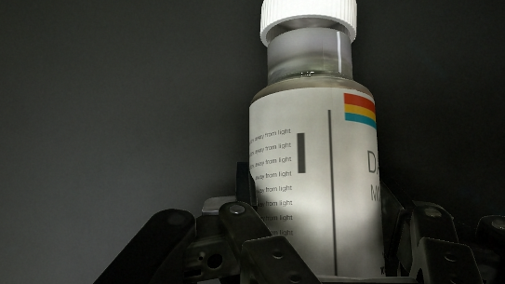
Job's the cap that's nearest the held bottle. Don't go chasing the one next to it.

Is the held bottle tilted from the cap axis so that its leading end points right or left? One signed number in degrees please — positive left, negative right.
+3

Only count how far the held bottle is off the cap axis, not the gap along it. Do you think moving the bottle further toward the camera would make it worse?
No

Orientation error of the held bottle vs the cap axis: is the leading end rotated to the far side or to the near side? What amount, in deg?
Far side, 1°

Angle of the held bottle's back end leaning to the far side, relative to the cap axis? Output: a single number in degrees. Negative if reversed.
-1

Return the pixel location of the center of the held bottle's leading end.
(308, 47)

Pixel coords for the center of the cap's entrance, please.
(307, 38)

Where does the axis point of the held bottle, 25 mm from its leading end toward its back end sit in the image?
(310, 104)

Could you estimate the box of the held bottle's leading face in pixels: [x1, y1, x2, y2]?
[267, 27, 350, 64]

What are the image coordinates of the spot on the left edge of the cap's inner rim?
(265, 39)

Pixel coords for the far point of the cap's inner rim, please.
(306, 55)

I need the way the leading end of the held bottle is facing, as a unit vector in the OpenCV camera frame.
[0.00, -0.98, 0.18]

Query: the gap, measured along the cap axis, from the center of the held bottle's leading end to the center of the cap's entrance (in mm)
3 mm

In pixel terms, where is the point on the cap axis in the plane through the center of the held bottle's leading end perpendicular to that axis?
(307, 45)

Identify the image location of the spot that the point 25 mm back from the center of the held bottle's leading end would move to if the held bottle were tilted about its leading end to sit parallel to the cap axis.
(306, 104)

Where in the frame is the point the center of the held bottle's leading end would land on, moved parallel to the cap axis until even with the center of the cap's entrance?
(308, 40)
